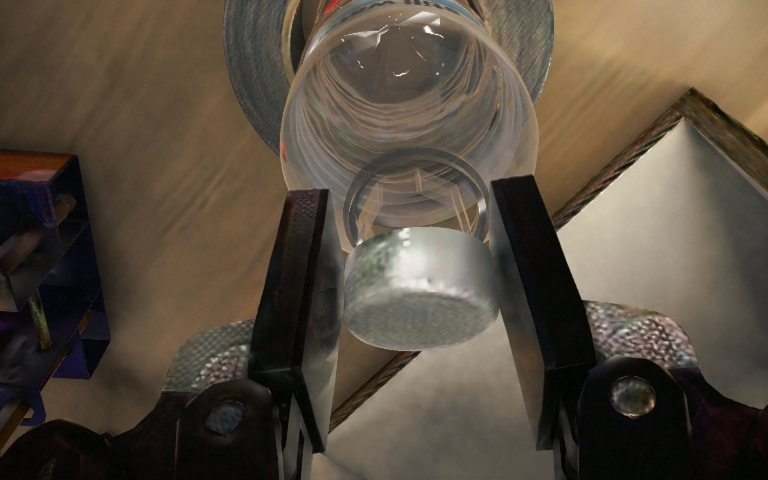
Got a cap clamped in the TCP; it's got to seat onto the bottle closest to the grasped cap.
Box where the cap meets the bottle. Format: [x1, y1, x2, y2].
[260, 140, 510, 390]
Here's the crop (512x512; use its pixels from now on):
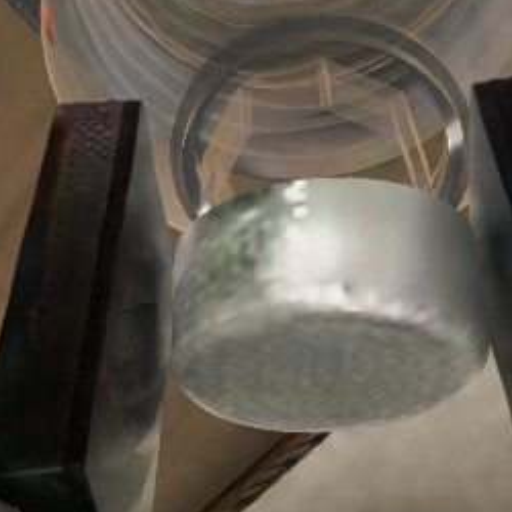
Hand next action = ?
Swing the cap's rear end 28.7° closer to the camera, pivoting on its leading end. Then slide it straight on.
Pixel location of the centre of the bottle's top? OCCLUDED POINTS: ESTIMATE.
(317, 202)
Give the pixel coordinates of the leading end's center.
(324, 258)
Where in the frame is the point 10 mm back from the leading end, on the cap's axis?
(333, 367)
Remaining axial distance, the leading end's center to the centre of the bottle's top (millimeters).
9.0 mm
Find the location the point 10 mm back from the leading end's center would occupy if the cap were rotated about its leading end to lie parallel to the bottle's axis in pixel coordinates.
(330, 328)
